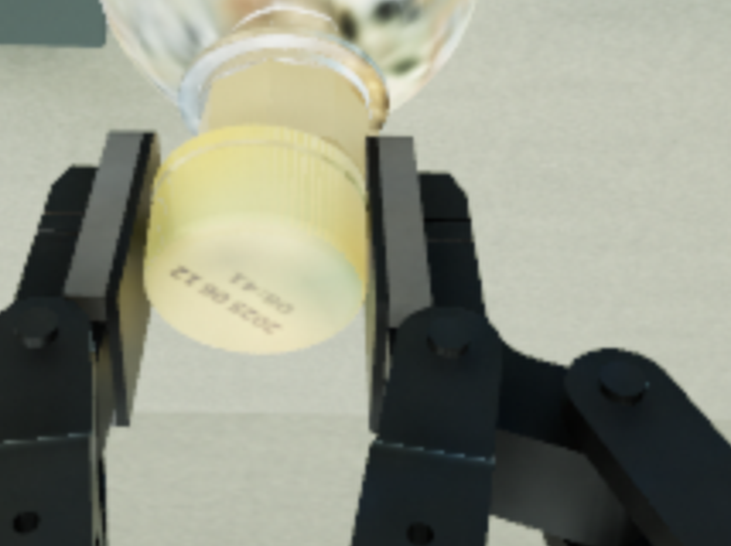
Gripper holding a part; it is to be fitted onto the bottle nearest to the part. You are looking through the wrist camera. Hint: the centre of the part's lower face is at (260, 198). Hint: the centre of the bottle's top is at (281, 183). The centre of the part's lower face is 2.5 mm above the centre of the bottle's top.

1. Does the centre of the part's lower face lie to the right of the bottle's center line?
No

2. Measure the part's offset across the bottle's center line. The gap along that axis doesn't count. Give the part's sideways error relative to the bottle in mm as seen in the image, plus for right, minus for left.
-3 mm
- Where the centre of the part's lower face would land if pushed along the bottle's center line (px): (260, 183)
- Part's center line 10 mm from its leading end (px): (256, 253)

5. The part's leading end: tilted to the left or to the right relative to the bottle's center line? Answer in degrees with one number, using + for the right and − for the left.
1
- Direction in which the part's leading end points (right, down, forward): [0.04, -0.67, 0.74]

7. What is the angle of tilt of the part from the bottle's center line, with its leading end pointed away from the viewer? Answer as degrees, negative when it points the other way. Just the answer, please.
4
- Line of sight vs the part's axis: 49°
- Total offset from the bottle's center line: 3 mm
